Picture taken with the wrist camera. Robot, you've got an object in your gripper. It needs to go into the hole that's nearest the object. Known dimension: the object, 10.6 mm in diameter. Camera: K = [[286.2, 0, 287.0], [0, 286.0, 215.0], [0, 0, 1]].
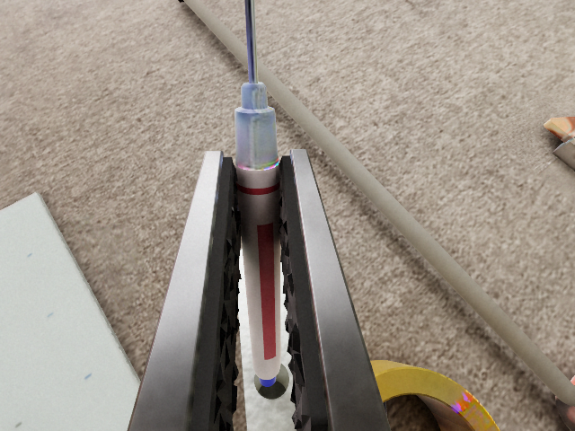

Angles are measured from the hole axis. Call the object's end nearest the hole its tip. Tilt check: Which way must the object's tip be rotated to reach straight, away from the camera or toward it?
The tip must be rotated 13.7° away from the camera.
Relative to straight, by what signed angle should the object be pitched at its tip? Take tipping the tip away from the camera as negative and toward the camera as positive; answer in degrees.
-13.7°
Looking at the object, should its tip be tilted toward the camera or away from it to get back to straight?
away
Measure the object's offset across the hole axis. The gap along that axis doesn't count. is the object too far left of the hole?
yes
